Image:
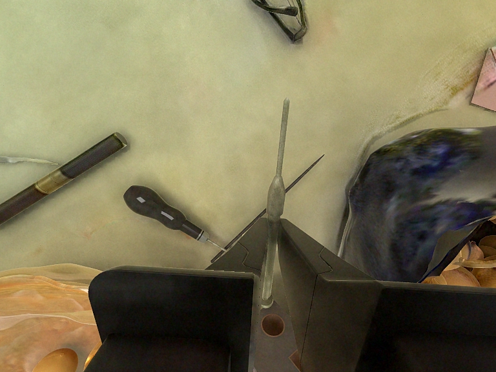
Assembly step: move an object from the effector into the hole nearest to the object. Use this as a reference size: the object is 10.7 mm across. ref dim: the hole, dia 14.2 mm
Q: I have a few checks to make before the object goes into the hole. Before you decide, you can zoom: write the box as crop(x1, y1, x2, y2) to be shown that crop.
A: crop(190, 220, 320, 350)
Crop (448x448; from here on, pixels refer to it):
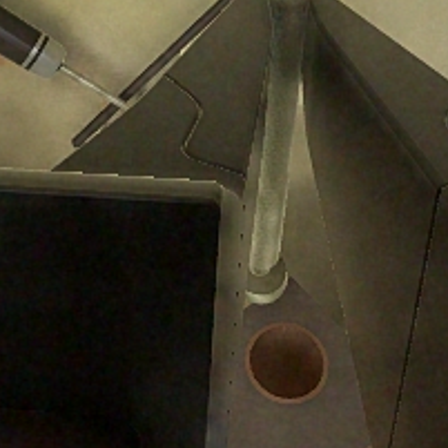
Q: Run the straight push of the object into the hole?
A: No. Tilt the object's back end 4.6° left and 7.2° farther from the camera, pivoting on its leading end. Shift the object 5.5 mm right and 2.1 mm closer to the camera. Then push it straight in.
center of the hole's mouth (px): (286, 360)
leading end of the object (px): (257, 281)
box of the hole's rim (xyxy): [249, 326, 323, 399]
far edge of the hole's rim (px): (285, 326)
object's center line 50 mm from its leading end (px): (280, 79)
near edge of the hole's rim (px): (287, 398)
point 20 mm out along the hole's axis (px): (286, 282)
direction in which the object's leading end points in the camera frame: [-0.03, 0.90, 0.44]
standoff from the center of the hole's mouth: 17.3 mm
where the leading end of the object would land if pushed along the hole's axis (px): (258, 348)
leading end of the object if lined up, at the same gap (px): (286, 293)
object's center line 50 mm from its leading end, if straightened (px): (255, 53)
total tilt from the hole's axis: 8.6°
